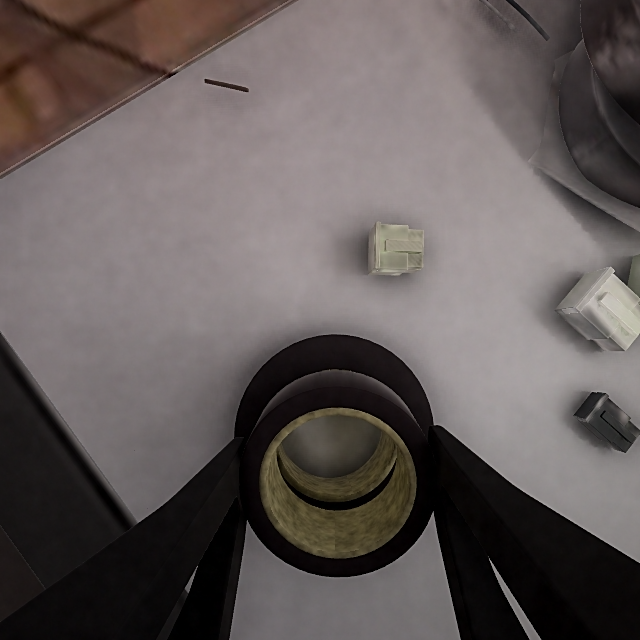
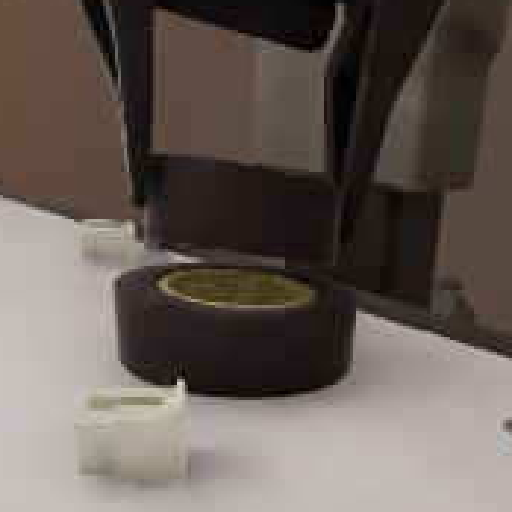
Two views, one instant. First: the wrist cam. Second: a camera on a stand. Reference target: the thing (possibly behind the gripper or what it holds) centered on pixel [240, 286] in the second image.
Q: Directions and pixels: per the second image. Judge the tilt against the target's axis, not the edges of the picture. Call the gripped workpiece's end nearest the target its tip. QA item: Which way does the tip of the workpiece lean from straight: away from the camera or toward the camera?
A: The tip leans 10.1° toward the camera.
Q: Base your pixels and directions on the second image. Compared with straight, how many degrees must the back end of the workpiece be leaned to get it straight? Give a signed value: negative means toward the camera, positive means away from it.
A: -10.1°
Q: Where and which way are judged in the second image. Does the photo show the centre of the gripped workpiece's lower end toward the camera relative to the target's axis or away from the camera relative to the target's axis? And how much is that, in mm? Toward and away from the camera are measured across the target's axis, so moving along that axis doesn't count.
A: Away, 3 mm
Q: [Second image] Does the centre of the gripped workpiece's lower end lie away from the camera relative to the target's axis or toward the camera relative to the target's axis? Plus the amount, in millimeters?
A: Away, 3 mm
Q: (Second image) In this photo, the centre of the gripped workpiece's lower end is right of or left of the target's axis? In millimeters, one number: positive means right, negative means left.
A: 0
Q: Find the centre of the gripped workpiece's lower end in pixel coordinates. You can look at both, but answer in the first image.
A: x=336, y=452
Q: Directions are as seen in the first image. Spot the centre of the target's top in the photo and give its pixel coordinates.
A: x=336, y=435
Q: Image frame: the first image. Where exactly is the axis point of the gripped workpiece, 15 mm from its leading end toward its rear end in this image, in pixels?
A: x=337, y=477
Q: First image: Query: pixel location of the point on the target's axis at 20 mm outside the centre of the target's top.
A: x=344, y=451
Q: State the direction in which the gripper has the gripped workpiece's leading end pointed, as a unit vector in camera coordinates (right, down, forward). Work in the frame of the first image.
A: [0.03, -0.10, 0.99]
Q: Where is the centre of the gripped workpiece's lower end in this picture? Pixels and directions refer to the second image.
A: x=243, y=253
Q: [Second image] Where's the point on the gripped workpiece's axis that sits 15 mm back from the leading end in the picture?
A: x=248, y=193
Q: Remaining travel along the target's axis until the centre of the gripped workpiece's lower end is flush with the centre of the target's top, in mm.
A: 8 mm
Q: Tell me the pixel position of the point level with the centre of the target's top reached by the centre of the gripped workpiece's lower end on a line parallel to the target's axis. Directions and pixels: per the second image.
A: x=242, y=283
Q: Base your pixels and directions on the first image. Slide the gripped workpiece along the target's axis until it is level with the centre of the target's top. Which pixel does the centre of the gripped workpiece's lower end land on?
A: x=333, y=446
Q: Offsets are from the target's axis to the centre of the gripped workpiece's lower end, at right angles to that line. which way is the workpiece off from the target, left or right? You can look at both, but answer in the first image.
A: left
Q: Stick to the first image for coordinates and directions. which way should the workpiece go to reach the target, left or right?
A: right
